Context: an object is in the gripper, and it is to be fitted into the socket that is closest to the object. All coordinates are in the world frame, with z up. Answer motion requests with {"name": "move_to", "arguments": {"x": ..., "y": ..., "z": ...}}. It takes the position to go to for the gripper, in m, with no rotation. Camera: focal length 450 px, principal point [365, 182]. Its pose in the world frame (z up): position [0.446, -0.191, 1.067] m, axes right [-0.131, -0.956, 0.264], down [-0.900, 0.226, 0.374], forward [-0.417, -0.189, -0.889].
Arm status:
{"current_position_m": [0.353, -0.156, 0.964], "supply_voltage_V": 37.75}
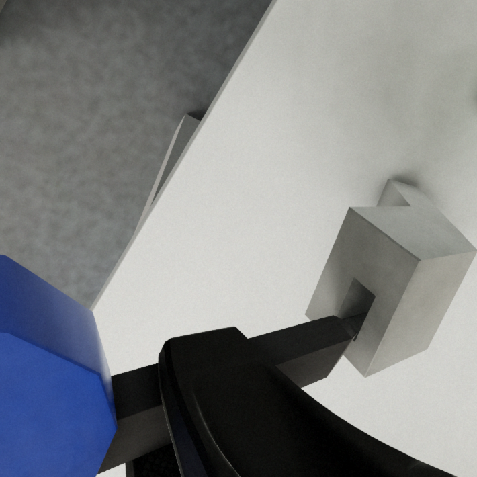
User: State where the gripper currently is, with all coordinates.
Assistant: [0.353, -0.156, 0.964]
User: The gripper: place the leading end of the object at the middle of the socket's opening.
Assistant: {"name": "move_to", "arguments": {"x": 0.359, "y": -0.163, "z": 0.956}}
